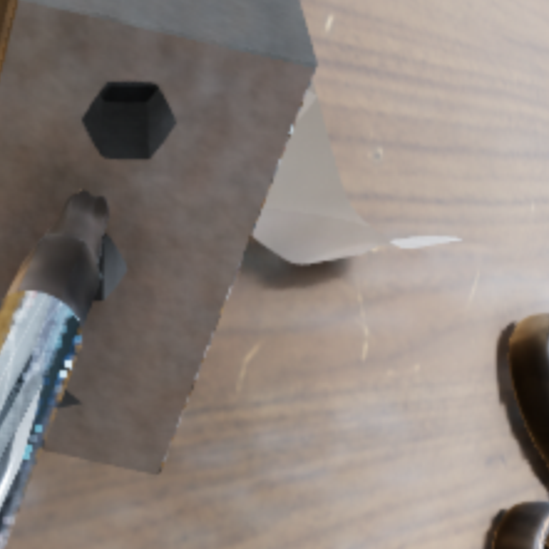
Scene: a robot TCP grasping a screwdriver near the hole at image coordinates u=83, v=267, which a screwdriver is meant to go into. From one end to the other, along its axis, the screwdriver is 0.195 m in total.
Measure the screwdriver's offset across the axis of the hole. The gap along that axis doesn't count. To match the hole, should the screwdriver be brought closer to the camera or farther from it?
Farther

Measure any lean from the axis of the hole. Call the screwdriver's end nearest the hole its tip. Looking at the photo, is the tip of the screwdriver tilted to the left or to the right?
To the right.

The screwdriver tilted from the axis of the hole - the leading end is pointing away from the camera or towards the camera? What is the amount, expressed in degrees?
Away, 0.8°

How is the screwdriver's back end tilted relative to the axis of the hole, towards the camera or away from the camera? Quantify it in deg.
Towards, 0.8°

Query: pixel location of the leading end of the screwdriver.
(91, 201)

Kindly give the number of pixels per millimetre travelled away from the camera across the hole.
8.1

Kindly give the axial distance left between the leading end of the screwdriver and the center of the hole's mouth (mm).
4.3 mm

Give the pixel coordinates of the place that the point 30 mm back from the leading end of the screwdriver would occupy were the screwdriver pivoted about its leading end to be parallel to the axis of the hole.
(87, 376)

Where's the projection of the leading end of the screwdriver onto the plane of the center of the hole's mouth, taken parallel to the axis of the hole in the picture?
(92, 181)
